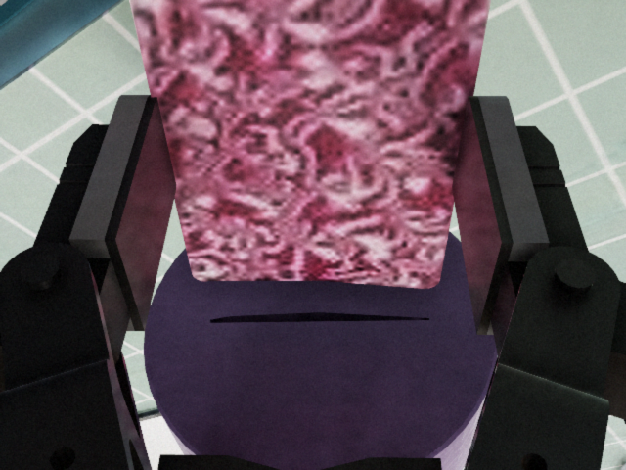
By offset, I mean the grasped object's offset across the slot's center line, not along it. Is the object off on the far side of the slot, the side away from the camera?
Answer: No
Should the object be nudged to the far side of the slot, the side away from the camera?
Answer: Yes
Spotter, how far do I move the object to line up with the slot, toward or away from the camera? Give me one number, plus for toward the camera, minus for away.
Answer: -4.7 mm
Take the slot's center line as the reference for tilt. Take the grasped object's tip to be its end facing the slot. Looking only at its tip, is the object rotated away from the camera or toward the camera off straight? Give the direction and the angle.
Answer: Toward the camera, 4°
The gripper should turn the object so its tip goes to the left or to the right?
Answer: So the tip goes to the right.
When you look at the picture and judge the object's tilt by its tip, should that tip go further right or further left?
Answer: The tip should go further right.
